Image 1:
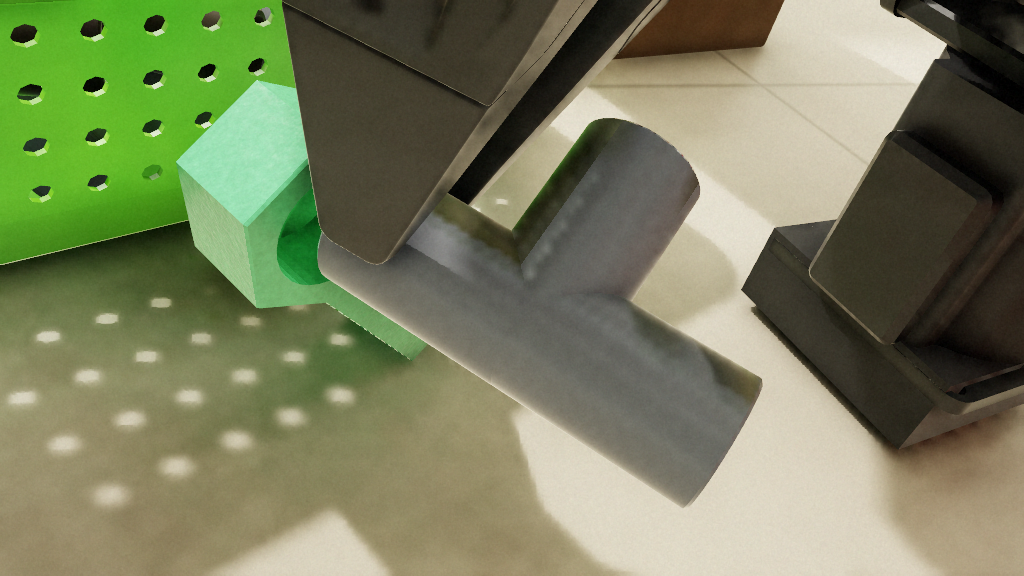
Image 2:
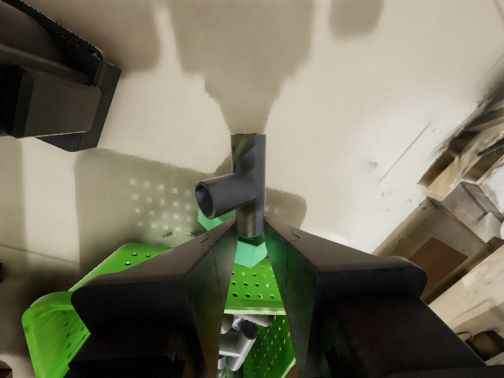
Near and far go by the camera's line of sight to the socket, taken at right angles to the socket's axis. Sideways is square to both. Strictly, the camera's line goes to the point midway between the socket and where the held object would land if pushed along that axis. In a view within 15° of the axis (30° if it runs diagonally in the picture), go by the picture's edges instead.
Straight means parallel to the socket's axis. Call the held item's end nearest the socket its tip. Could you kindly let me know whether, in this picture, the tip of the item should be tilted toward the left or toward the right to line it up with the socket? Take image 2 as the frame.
The tip should be tilted toward the left.

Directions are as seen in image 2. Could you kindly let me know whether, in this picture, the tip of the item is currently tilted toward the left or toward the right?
The tip is tilted toward the right.

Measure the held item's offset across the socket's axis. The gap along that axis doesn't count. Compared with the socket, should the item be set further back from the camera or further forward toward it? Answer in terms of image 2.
Further back
